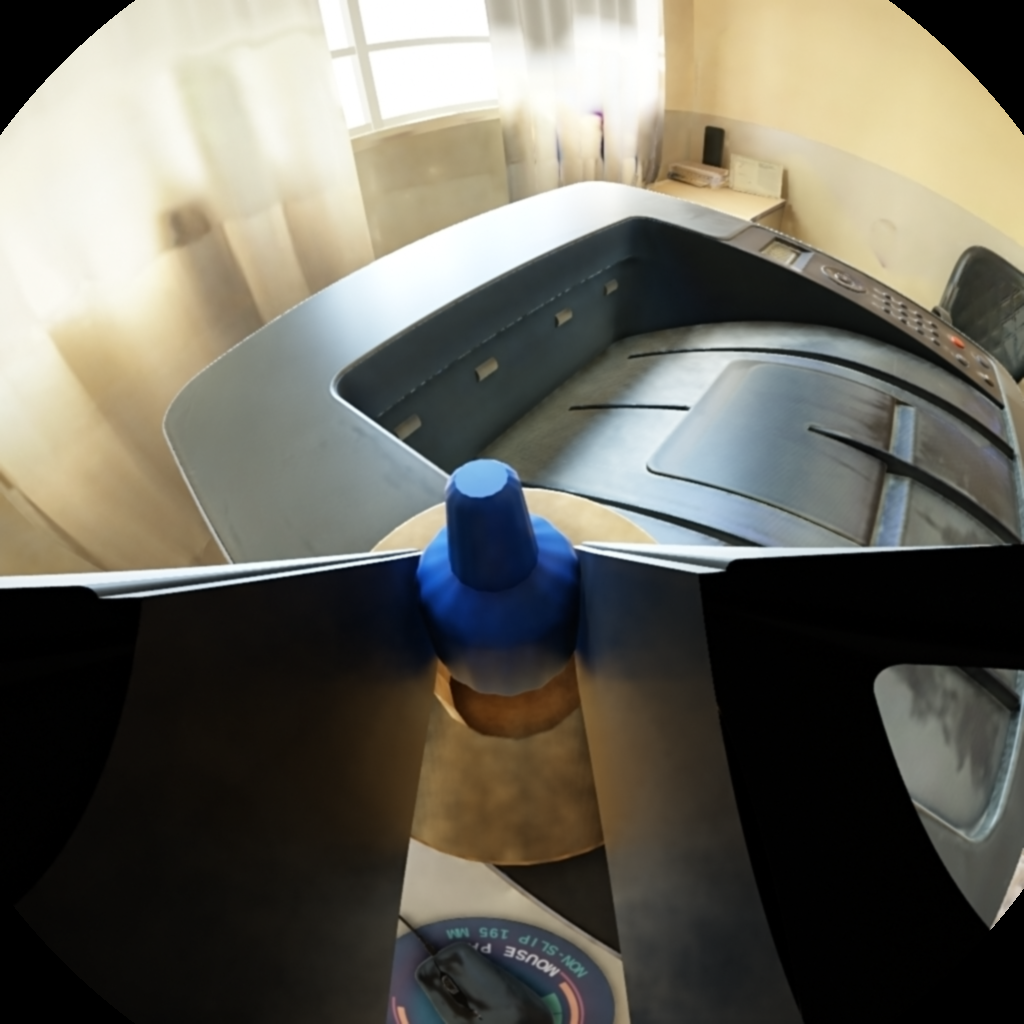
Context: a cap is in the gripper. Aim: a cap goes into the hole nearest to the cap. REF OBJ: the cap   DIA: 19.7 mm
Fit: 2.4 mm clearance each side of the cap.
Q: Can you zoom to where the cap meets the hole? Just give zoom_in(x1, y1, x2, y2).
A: zoom_in(340, 360, 740, 760)
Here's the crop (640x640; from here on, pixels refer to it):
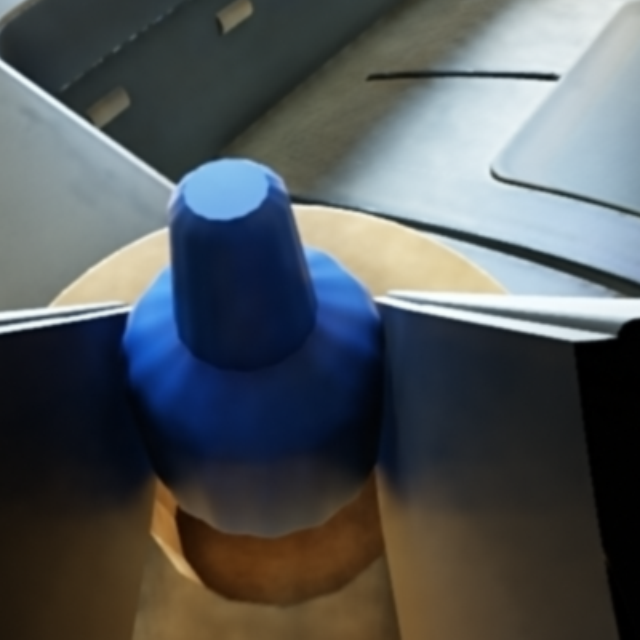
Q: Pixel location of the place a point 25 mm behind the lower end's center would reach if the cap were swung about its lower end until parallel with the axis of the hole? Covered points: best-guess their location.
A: (225, 262)
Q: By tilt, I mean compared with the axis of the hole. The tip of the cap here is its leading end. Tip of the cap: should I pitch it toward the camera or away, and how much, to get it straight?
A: Away, 5°
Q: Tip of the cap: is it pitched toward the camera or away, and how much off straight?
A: Toward, 5°
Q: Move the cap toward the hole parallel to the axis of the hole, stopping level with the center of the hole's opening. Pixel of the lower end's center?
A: (270, 447)
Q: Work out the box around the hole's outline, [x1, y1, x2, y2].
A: [141, 351, 408, 604]
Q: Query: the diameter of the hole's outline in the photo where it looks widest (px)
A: 271 px
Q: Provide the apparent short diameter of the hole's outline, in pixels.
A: 251 px
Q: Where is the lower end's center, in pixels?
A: (264, 424)
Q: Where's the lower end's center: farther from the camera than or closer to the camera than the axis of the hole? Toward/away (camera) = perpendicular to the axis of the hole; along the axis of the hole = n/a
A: Farther
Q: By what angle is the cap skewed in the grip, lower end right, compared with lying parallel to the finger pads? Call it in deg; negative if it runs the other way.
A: 0
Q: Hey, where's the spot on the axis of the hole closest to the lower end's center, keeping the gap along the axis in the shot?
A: (266, 450)
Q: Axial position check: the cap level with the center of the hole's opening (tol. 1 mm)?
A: No
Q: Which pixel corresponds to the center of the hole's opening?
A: (272, 471)
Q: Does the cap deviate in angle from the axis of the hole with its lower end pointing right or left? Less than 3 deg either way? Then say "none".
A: none
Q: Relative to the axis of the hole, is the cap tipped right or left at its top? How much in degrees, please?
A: Right, 2 deg
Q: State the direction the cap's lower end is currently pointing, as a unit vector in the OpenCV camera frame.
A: [0.06, 0.65, 0.76]
